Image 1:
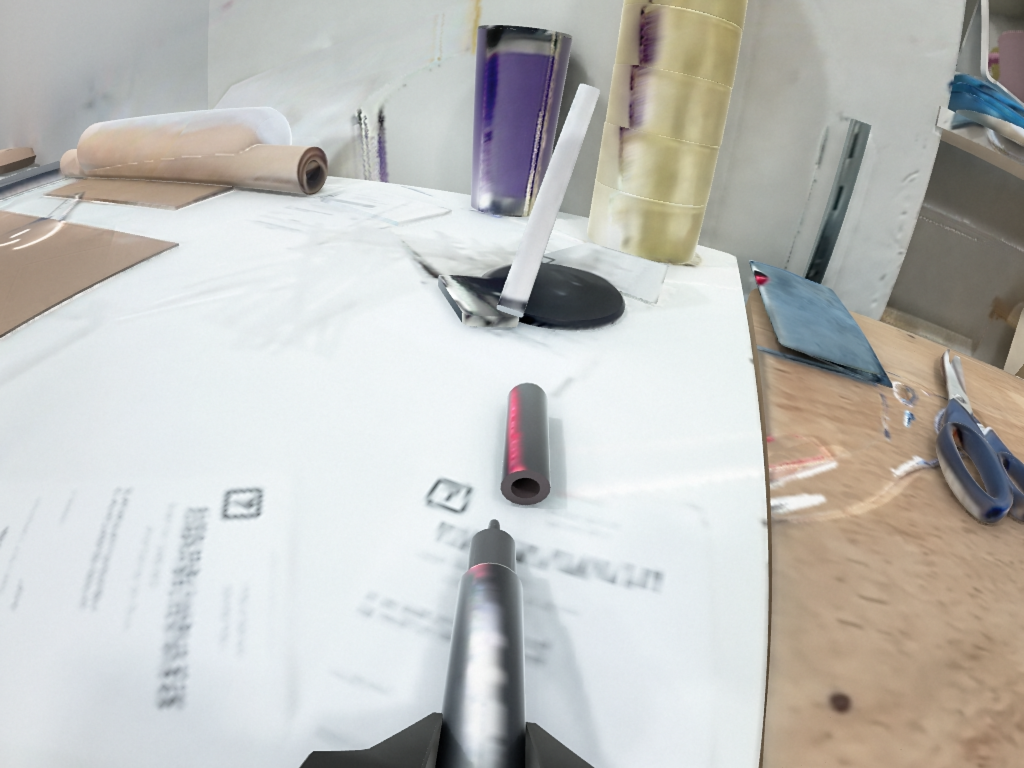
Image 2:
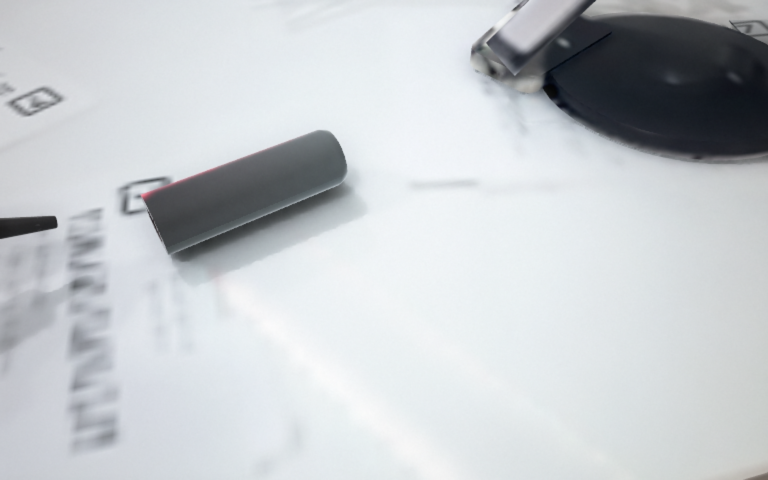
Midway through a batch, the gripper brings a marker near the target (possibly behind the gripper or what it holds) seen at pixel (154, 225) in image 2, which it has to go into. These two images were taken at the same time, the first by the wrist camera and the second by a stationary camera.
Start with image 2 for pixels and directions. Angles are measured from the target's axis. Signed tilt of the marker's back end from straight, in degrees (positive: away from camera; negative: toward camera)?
-12°

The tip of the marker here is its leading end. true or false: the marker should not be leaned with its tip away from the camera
true

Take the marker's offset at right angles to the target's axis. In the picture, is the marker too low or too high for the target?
It's too high in the picture.

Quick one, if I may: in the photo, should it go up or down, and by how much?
Down, 8.5 mm

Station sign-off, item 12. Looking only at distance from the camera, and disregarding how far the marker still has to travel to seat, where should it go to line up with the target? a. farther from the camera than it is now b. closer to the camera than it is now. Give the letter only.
b

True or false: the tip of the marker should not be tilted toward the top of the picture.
False
